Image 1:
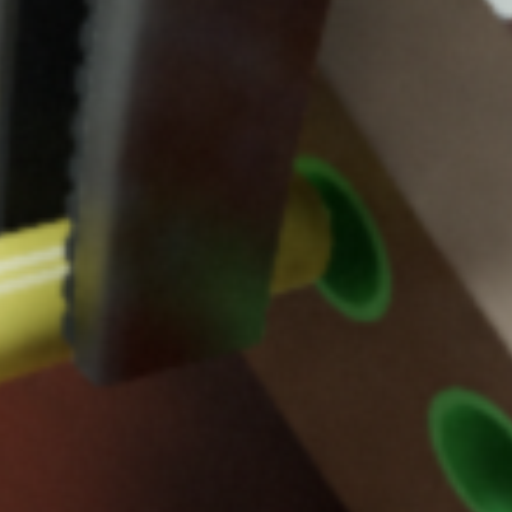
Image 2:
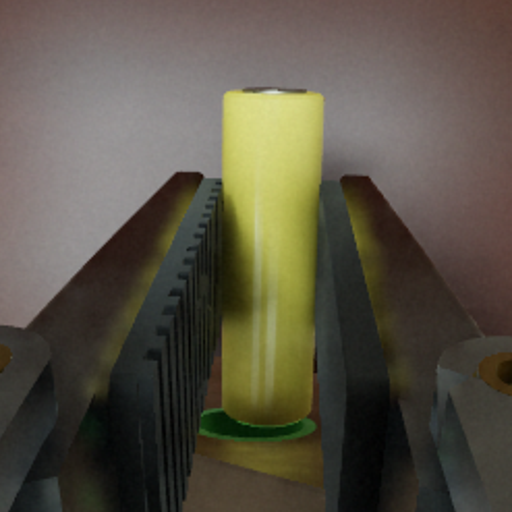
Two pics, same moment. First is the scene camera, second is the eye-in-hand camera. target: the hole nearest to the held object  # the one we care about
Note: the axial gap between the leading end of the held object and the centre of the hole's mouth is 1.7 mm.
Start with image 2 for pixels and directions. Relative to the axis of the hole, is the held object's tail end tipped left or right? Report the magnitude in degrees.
Left, 1 degree
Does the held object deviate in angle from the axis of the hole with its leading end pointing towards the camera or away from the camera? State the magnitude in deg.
Away, 13 degrees
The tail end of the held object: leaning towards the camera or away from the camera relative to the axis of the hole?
Towards
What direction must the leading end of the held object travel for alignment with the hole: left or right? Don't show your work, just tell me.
Left
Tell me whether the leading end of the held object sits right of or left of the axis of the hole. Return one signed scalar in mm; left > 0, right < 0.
-2.7
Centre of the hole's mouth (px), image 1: (333, 240)
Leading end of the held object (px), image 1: (307, 222)
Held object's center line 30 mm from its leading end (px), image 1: (89, 282)
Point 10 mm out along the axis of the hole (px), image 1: (266, 275)
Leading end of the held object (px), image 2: (266, 416)
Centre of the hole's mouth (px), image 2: (249, 422)
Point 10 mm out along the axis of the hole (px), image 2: (251, 361)
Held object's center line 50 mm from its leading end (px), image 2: (274, 90)
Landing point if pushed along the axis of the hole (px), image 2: (266, 426)
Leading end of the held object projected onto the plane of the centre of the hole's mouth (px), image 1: (318, 216)
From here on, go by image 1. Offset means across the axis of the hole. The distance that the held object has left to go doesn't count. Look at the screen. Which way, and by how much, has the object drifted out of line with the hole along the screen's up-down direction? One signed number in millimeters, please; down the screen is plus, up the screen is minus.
-3.3 mm
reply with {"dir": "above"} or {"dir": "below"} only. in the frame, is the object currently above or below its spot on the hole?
{"dir": "above"}
